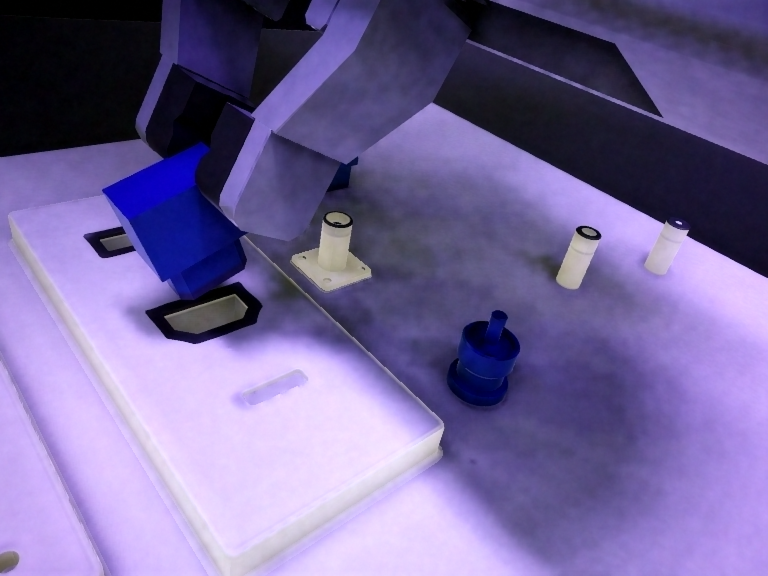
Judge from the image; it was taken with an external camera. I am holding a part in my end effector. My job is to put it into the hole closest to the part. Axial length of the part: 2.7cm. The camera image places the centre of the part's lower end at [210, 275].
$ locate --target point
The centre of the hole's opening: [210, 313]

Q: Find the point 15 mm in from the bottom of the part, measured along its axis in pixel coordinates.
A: [188, 224]

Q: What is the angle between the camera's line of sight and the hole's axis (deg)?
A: 51

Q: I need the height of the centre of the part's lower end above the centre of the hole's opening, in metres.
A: 0.0108

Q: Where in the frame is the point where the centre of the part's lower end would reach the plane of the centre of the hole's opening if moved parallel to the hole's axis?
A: [210, 313]

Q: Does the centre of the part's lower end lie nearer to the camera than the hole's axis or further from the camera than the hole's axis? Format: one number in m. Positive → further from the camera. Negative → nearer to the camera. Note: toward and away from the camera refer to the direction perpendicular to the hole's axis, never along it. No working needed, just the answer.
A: 0.0001

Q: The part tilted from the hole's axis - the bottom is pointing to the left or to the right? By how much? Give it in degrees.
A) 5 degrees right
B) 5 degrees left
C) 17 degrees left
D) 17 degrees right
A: D

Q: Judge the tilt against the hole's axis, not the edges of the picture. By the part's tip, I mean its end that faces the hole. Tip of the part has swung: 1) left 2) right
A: 2

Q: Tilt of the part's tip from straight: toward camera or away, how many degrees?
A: Away, 9°
